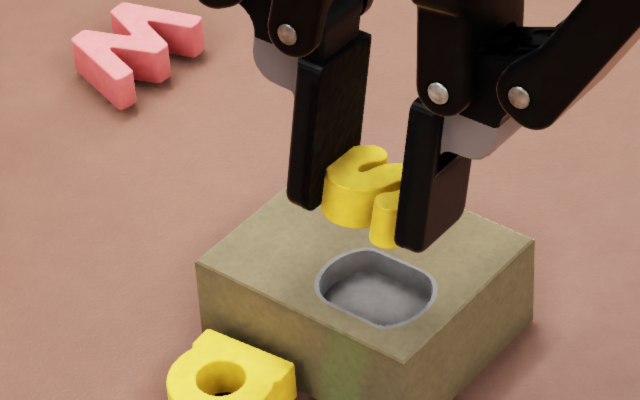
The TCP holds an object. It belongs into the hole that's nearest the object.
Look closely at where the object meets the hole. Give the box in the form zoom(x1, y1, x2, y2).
zoom(230, 130, 490, 390)
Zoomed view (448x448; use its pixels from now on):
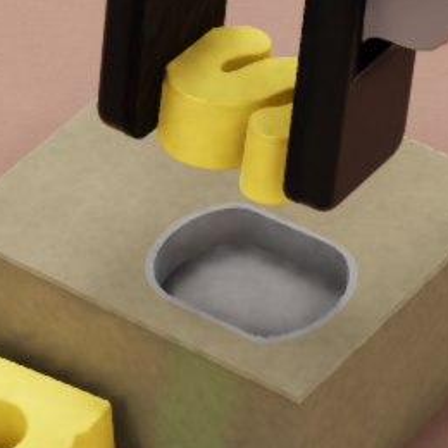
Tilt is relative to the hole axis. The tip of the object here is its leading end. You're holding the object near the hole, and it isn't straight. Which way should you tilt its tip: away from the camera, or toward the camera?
away
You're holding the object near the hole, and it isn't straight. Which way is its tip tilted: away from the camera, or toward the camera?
toward
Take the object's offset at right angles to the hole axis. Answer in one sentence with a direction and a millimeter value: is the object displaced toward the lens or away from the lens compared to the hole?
It is displaced 1.4 mm toward the lens.
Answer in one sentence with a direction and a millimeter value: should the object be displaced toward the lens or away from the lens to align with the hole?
It should be displaced 1.4 mm away from the lens.
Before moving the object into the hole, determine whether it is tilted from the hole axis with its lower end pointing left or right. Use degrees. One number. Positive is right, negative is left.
-9
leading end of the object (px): (250, 147)
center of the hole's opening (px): (250, 270)
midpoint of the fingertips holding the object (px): (250, 136)
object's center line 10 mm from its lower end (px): (260, 84)
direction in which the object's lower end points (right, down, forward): [-0.11, 0.81, 0.57]
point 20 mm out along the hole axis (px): (246, 156)
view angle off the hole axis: 49 deg
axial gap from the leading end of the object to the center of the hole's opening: 22.6 mm
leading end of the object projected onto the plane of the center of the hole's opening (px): (255, 277)
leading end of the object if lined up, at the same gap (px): (245, 140)
